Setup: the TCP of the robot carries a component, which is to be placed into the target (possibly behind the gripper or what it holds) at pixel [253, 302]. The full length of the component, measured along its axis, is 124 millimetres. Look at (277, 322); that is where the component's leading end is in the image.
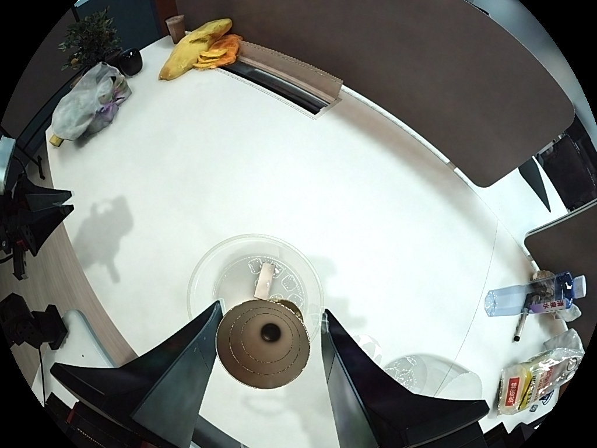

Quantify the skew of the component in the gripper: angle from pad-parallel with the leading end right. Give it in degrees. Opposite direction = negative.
0

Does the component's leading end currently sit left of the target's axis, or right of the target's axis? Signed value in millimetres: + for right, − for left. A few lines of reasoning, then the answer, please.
Leading end at (277, 322), target at (253, 302)
Gap along the axis ≈ 10.8 mm
Pushed straight in, it lands at (277, 321)
Its miss has a component of 24.4 px right
Scale that way ≈ 0.95 px/mm
Offset = 24.4 / 0.95 = 25.7 mm
Final answer: 25.7

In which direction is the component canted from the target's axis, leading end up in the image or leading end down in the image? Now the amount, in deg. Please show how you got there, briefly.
Leading end at (277, 322)
50 mm back along its center line: (273, 328)
If it were straight, that would be at (278, 329)
The difference has a component of 1.4 px up in the image
At about 1.22 px/mm, that's 1.4 / 1.22 = 1.1 mm
Its rear end leans asin(1.1 / 50) = 1° that way, so its leading end points down in the image
Final answer: down, 1 deg

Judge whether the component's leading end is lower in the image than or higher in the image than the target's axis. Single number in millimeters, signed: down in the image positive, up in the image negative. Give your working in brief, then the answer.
Leading end at (277, 322), target at (253, 302)
Gap along the axis ≈ 10.8 mm
Pushed straight in, it lands at (277, 321)
Its miss has a component of 19.0 px down in the image
Scale that way ≈ 0.92 px/mm
Offset = 19.0 / 0.92 = 20.7 mm
Final answer: 20.7

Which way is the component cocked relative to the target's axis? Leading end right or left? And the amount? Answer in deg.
right, 4 deg

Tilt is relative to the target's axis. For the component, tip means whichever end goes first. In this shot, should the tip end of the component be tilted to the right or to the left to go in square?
It should be tilted to the left.
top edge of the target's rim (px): (255, 236)
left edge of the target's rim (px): (189, 296)
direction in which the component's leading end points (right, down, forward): [-0.04, 0.36, 0.93]
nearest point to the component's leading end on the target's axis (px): (252, 302)
